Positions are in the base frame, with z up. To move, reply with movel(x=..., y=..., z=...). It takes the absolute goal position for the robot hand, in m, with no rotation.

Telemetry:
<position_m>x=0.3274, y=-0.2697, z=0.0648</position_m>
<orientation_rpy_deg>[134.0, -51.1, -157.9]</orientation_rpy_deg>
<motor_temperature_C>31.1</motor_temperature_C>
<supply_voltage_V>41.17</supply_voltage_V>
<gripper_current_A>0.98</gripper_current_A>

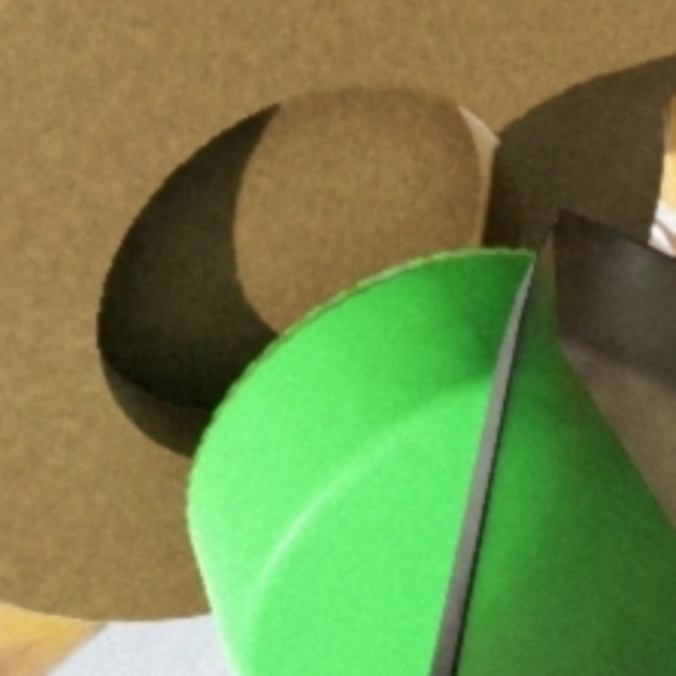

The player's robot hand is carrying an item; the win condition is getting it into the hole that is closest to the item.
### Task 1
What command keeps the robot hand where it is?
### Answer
movel(x=0.3274, y=-0.2697, z=0.0648)
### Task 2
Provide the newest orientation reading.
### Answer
[134.0, -51.1, -157.9]
